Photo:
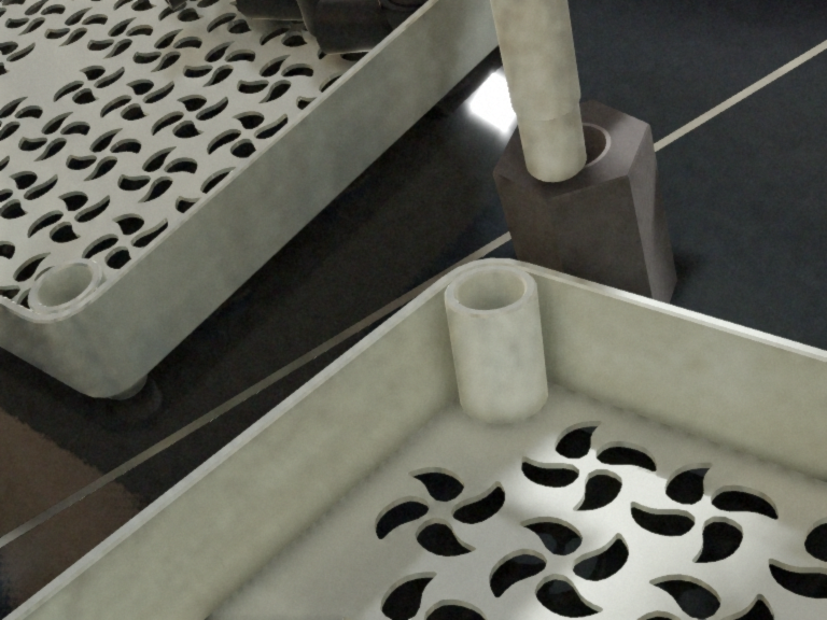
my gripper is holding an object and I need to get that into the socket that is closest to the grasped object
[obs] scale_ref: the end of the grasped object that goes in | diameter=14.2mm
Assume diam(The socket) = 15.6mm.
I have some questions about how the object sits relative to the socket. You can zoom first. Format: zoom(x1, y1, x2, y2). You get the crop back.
zoom(450, 30, 710, 290)
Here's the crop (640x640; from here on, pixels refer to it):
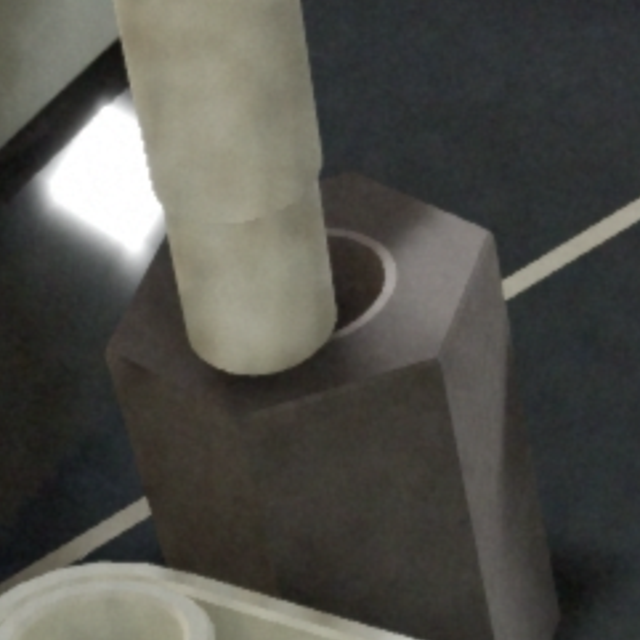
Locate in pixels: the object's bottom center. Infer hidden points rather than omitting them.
(263,332)
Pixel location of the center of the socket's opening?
(296,289)
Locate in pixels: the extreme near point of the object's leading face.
(273,378)
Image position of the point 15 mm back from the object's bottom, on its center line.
(239,192)
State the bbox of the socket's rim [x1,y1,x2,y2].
[209, 234, 385, 345]
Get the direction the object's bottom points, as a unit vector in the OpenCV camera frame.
[0.21, 0.69, 0.69]
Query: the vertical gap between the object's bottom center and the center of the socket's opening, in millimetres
0.8
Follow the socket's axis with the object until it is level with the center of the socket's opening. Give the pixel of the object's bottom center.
(265,339)
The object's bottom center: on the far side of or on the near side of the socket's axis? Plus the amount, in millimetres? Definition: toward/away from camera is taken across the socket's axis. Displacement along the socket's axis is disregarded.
6.1 mm to the near side
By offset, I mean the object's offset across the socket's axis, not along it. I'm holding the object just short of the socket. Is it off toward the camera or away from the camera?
It's off toward the camera.
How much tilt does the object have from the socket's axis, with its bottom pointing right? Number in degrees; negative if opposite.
-3
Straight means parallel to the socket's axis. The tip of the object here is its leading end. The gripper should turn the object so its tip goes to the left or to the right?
So the tip goes to the right.
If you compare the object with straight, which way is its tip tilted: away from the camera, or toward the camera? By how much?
Away from the camera, 2 degrees
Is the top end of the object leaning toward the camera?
Yes
